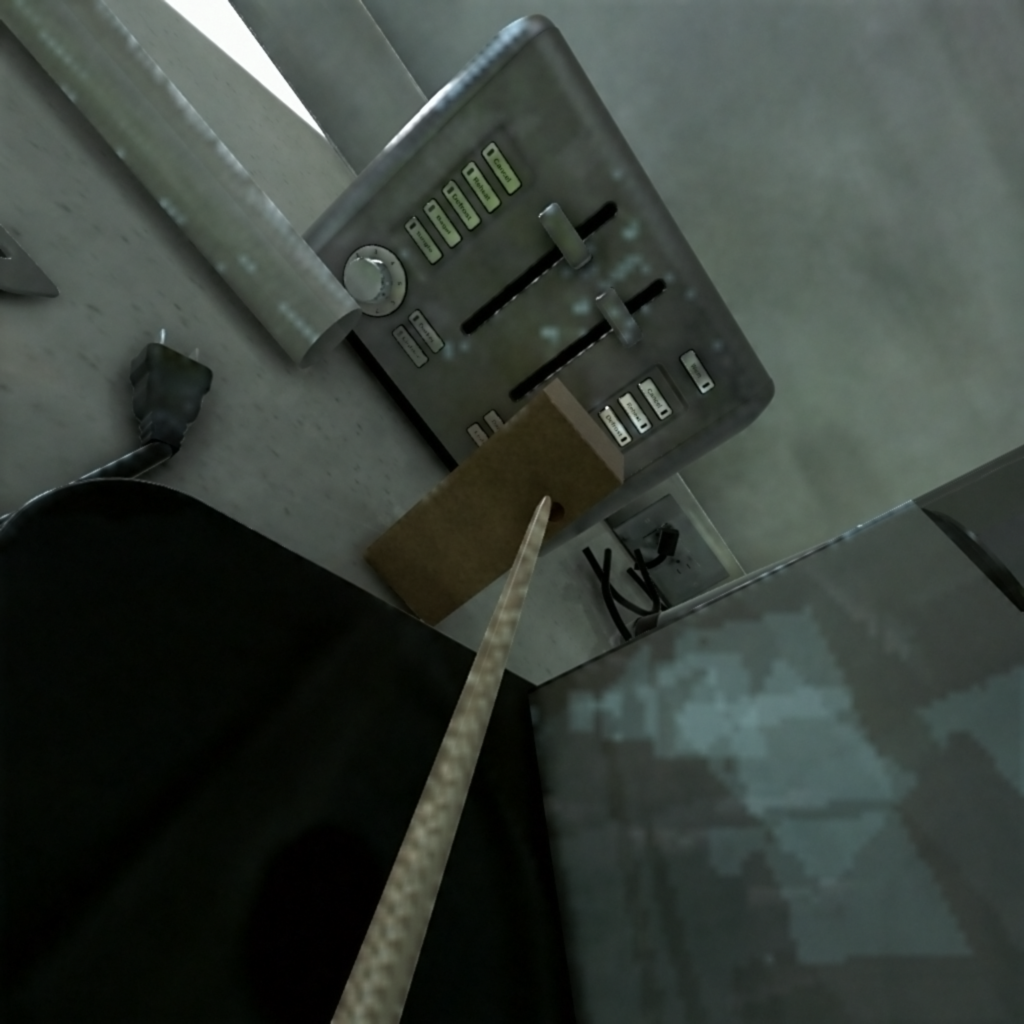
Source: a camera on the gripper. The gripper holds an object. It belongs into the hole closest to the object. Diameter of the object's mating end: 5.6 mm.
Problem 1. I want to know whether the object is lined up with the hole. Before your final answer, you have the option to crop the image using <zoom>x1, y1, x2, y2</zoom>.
<zoom>500, 440, 600, 540</zoom>
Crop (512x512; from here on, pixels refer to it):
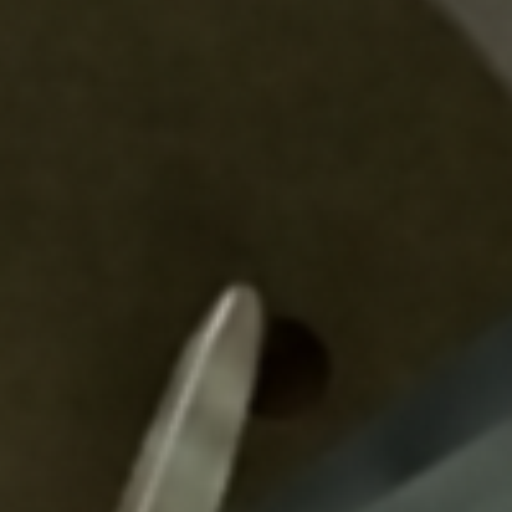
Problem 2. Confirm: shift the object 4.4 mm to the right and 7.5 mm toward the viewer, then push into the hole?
Not yet. That move goes the wrong way. Move the object 4.4 mm to the right and 7.5 mm away from the viewer. Then push it straight in.
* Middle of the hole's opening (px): (276, 368)
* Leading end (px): (242, 298)
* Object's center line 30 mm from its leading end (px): (189, 450)
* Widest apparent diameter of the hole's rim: 111 px
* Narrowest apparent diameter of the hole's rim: 102 px
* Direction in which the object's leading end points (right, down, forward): [0.17, -0.35, 0.92]
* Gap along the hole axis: 8.6 mm
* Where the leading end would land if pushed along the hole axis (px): (257, 263)
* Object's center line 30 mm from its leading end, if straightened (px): (177, 445)
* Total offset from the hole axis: 8.7 mm
